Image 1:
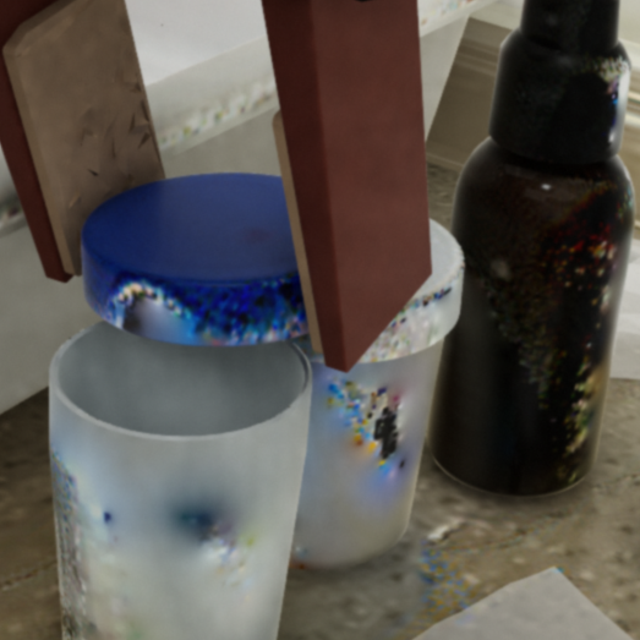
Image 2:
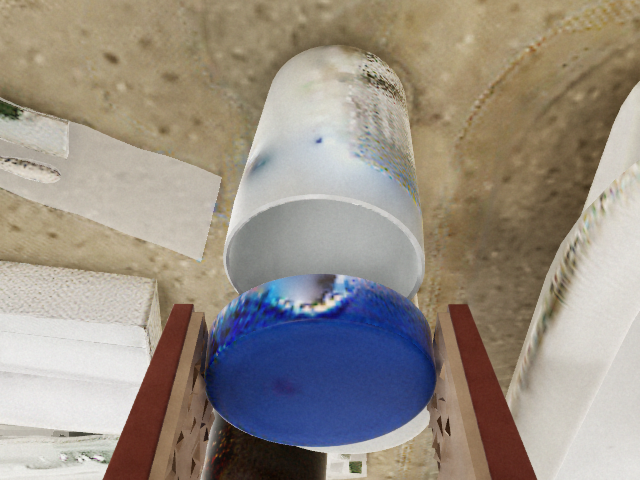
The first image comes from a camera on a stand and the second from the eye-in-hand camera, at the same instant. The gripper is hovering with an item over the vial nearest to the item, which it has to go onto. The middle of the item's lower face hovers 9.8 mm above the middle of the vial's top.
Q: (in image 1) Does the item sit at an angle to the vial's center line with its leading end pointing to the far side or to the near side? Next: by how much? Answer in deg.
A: 2° to the near side
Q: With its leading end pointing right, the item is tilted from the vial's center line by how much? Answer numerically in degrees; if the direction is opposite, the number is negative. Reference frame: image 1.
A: 4
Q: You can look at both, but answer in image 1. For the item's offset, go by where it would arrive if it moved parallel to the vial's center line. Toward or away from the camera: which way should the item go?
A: Toward the camera
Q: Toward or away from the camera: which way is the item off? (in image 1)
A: Away from the camera
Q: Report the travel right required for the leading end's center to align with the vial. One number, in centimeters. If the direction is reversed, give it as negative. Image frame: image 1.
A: -0.57
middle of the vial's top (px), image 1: x=183, y=368
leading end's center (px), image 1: x=228, y=283
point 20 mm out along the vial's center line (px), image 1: x=188, y=242
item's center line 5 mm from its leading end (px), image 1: x=227, y=251
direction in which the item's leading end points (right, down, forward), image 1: [-0.06, 0.91, 0.40]
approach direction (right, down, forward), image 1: [-0.13, 0.90, 0.42]
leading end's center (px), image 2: x=319, y=346
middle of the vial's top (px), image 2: x=323, y=270
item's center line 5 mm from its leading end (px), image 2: x=320, y=369
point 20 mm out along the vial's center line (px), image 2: x=315, y=363
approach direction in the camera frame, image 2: [0.06, -0.72, 0.69]
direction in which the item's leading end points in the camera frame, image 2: [-0.02, -0.71, 0.70]
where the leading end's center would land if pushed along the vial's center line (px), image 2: x=323, y=304
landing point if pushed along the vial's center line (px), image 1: x=224, y=342
